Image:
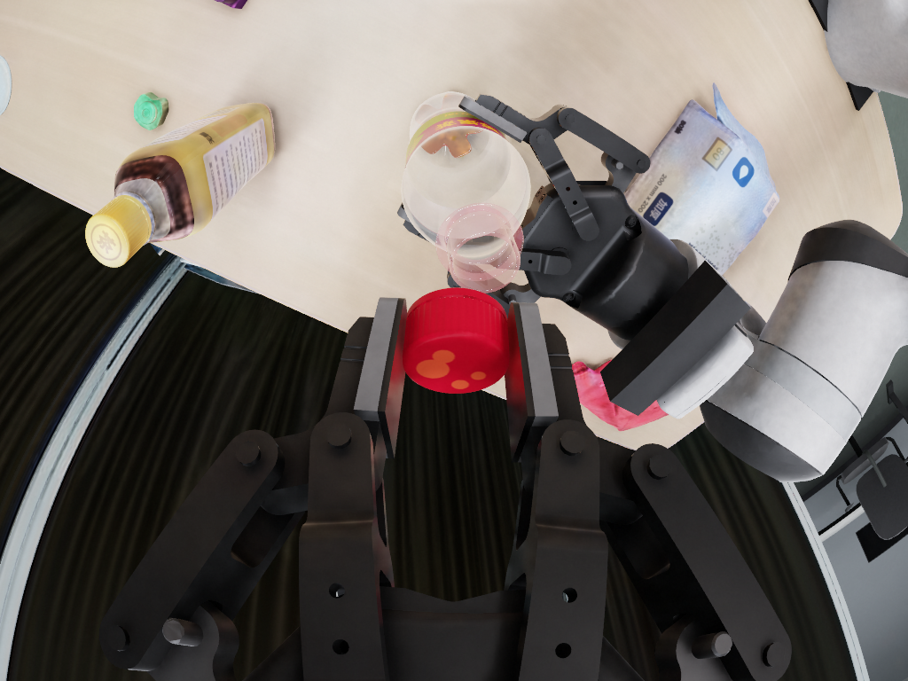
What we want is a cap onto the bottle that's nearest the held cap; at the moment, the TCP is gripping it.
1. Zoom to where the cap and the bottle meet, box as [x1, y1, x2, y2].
[340, 210, 590, 460]
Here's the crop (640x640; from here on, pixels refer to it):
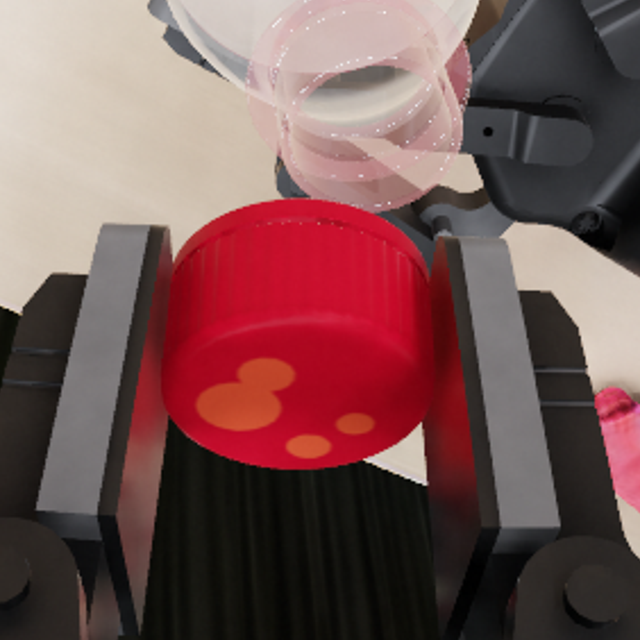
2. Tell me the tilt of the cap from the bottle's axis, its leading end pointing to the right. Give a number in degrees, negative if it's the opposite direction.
7
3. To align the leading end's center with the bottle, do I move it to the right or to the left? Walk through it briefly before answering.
Leading end at (299, 289), bottle at (372, 138)
Gap along the axis ≈ 27.6 mm
Pushed straight on, it lands at (281, 160)
Its miss has a component of 94.1 px to the left
Scale that way ≈ 7.49 px/mm
Offset = 94.1 / 7.49 = 12.6 mm
Final answer: right
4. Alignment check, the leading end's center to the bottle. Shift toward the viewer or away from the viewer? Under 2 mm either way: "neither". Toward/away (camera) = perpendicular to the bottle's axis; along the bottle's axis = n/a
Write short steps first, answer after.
Leading end at (299, 289), bottle at (372, 138)
Gap along the axis ≈ 27.6 mm
Pushed straight on, it lands at (281, 160)
Its miss has a component of 2.3 px away from the viewer
Scale that way ≈ 6.33 px/mm
Offset = 2.3 / 6.33 = 0.4 mm
Final answer: neither
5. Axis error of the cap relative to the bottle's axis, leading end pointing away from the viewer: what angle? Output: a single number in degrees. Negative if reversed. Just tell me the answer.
-9
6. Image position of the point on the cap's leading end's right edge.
(429, 275)
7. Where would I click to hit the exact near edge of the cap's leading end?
(271, 198)
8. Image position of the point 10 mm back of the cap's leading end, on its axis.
(298, 361)
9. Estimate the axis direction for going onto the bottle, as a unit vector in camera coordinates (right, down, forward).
[-0.08, -0.66, 0.75]
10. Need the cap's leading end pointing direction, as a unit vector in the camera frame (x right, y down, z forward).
[0.01, -0.79, 0.62]
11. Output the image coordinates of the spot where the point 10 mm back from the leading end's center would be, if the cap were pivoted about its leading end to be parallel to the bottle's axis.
(307, 349)
